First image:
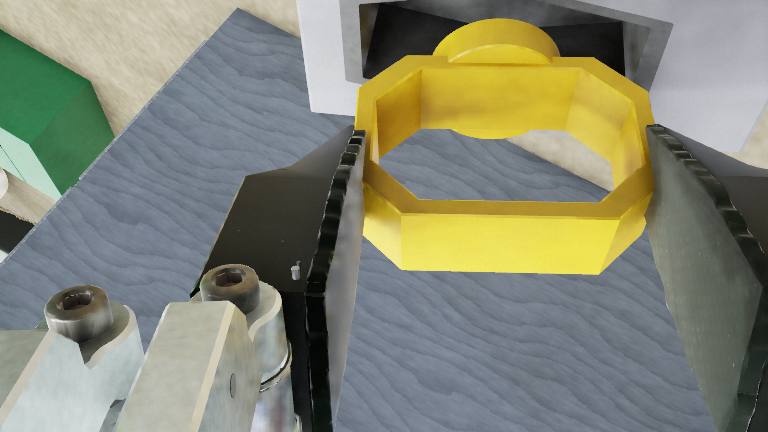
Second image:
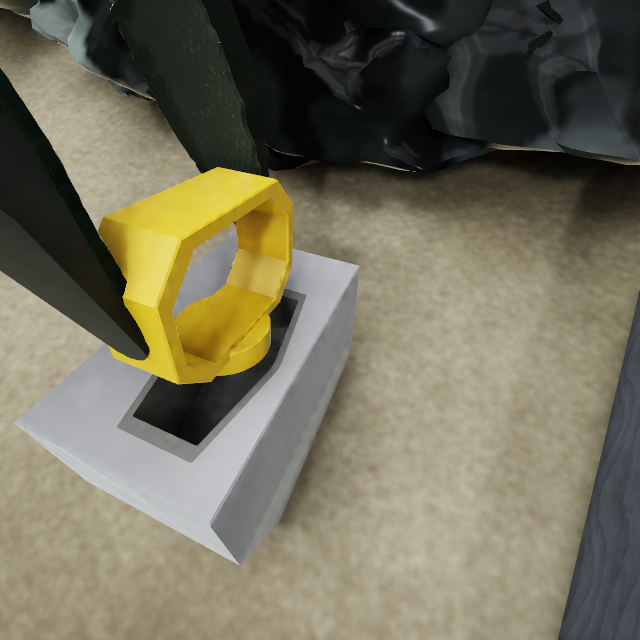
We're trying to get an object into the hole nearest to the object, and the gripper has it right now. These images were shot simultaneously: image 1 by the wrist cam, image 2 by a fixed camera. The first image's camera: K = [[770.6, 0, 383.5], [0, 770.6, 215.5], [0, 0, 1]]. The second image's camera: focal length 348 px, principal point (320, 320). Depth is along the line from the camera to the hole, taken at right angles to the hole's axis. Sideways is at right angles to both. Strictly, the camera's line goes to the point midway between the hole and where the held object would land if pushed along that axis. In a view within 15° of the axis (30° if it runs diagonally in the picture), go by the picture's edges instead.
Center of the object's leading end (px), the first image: (494, 68)
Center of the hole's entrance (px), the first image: (497, 54)
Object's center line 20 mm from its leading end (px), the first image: (499, 152)
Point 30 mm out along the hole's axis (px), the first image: (486, 179)
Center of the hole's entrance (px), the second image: (227, 349)
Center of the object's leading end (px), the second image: (225, 341)
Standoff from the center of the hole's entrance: 4 mm
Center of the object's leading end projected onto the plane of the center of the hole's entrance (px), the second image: (227, 350)
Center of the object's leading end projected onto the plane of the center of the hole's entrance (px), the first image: (495, 55)
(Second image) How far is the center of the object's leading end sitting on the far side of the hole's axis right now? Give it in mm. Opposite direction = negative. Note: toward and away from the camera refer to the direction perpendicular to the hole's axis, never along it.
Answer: 0
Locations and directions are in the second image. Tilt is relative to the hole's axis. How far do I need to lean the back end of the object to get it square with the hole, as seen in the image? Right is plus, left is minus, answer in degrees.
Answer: -4.6°
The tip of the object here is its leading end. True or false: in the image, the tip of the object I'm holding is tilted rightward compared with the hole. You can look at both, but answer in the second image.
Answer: False
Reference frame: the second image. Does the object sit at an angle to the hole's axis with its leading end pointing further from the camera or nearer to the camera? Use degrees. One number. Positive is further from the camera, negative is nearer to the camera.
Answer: -3.7
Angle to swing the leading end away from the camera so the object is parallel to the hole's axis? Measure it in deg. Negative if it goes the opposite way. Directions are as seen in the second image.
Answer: 3.7
